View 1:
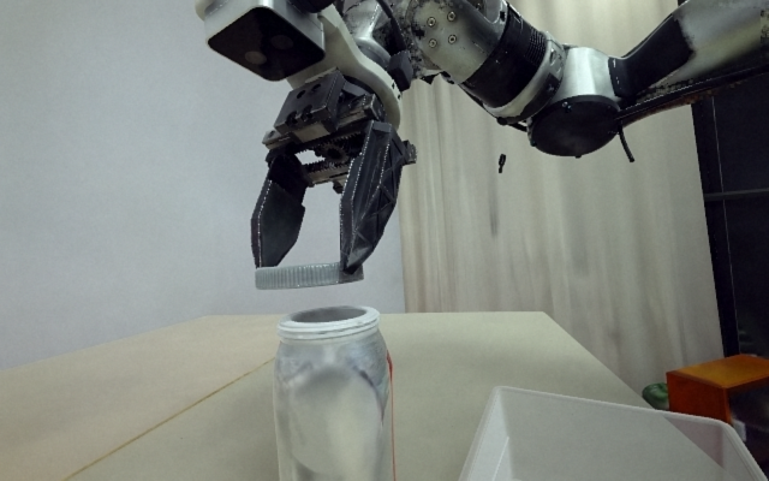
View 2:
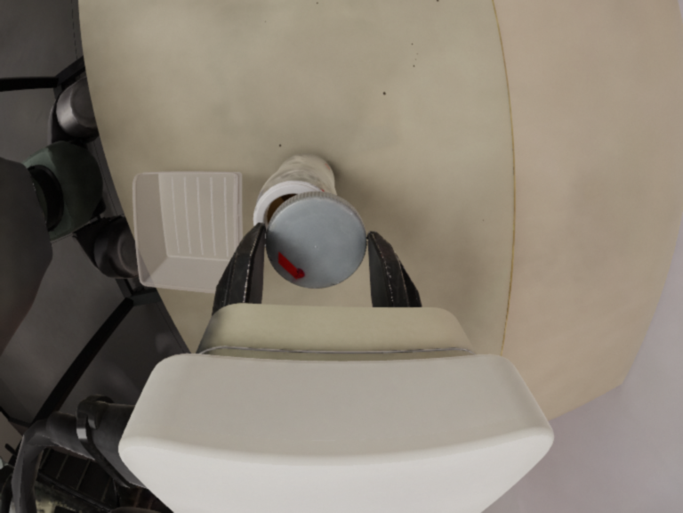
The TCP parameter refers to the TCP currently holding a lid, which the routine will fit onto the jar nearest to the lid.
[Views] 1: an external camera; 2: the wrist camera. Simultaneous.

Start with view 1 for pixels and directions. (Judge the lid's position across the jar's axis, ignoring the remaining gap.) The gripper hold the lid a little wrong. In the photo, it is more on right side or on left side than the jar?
Left side
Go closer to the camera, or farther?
Closer.
